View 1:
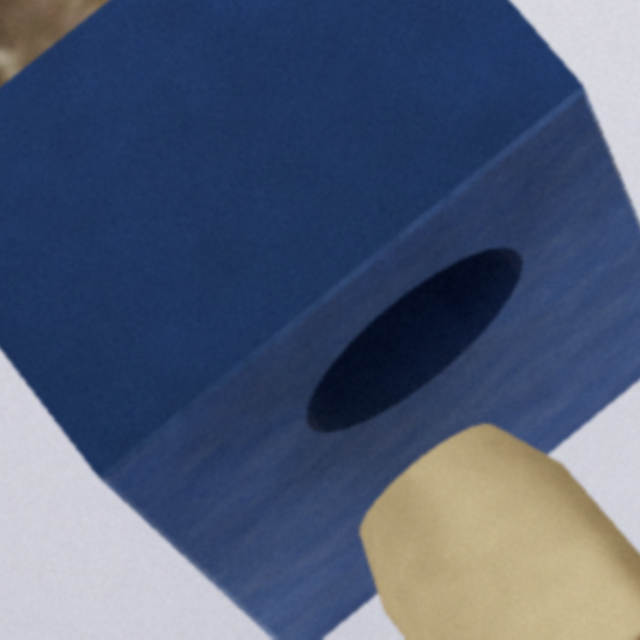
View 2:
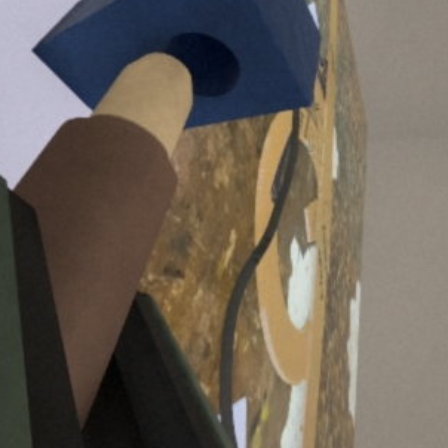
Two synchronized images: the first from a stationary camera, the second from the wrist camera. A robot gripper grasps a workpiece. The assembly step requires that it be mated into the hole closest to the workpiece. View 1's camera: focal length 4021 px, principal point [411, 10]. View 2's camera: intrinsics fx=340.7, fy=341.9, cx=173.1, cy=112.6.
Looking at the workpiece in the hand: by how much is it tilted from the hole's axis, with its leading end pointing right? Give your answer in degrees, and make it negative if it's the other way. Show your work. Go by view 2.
Leading end at [166, 73]
50 mm back along its center line: [89, 213]
If it were straight, that would be at [90, 212]
The difference has a component of 0.8 px left
At about 4.26 px/mm, that's 0.8 / 4.26 = 0.2 mm
Its rear end leans asin(0.2 / 50) = 0° that way
=> 0
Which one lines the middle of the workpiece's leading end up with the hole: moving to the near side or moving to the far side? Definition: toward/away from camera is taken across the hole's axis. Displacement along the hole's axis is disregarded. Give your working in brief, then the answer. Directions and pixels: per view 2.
View 2: leading end at [166, 73], hole at [199, 67]
View 1: leading end at [422, 474], hole at [415, 340]
Let g be the gap along the axis, d the offset away from view 2's camera, and s the offset to the right in view 2
s ≈ -9.0 mm
In view 2 it looks 6.1 mm out along the axis: 0.7 g + 0.71 d + 0.04 s = 6.1
In view 1 it looks 11.2 mm out along the axis: 0.95 g + 0.25 d - 0.17 s = 11.2
Solving: g = 10.5 mm, d = -1.3 mm
=> far side
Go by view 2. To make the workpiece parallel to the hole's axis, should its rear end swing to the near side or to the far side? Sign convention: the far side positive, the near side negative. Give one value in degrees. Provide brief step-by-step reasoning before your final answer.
If it were straight, the workpiece would be seen about 48° from end-on
It's seen about 49° from end-on
Its rear end leans 49 - 48 = 1° to the far side, so its leading end points to the near side
=> -1
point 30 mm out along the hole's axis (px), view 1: [593, 559]
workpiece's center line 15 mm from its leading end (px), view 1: [511, 584]
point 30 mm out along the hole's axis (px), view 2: [168, 133]
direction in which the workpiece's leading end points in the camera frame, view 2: [0.35, -0.73, 0.59]
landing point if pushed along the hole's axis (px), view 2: [177, 53]
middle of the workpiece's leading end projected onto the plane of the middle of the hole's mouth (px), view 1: [362, 399]
